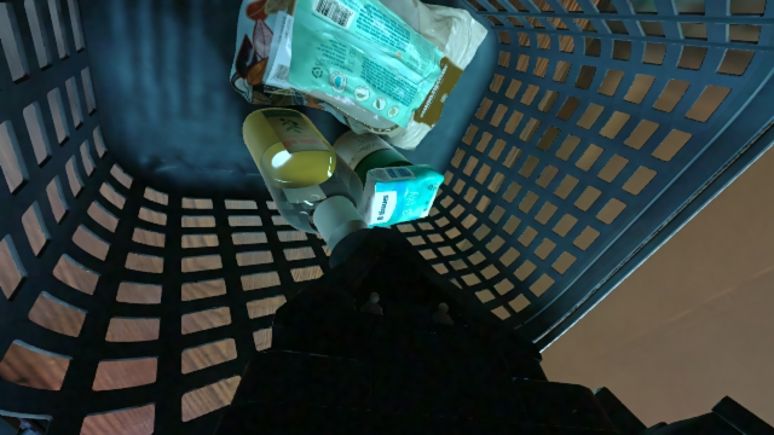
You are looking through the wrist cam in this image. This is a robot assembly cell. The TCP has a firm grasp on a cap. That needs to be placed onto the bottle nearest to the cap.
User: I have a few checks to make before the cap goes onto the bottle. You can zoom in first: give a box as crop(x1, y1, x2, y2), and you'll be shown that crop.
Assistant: crop(290, 170, 420, 300)
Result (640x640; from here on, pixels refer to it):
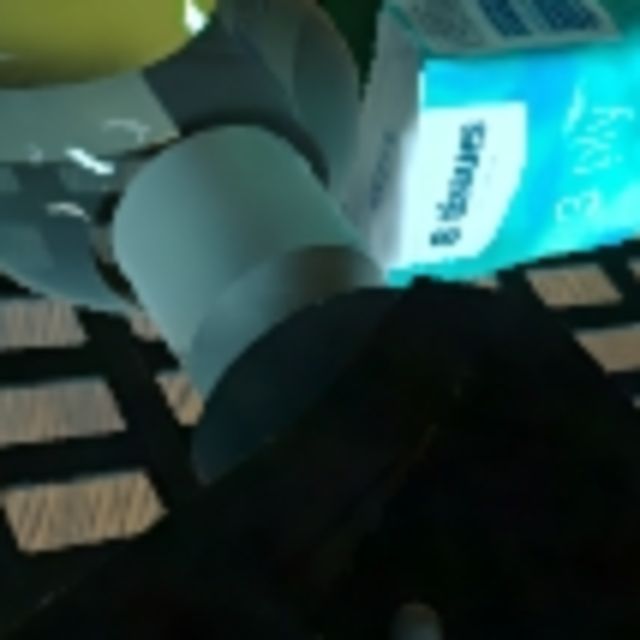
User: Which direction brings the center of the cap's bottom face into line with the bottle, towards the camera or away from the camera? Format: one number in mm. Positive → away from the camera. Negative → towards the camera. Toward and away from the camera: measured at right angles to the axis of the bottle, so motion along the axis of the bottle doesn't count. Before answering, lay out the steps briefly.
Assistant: Leading end at x=331, y=401, bottle at x=296, y=337
Gap along the axis ≈ 14.4 mm
Pushed straight on, it lands at x=275, y=318
Its miss has a component of 27.5 px towards the camera
Scale that way ≈ 5.52 px/mm
Offset = 27.5 / 5.52 = 5.0 mm
Answer: +5.0
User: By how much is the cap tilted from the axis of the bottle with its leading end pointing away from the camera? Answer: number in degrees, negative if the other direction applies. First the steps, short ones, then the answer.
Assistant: If it were straight, the cap would be seen about 53° from end-on
It's seen about 54° from end-on
Its rear end leans 54 - 53 = 1° away from the camera, so its leading end points towards the camera
Answer: -1
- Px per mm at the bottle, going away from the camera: 5.4
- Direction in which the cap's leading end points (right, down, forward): [-0.52, -0.59, 0.62]
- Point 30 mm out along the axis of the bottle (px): x=418, y=520
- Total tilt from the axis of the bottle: 1 deg
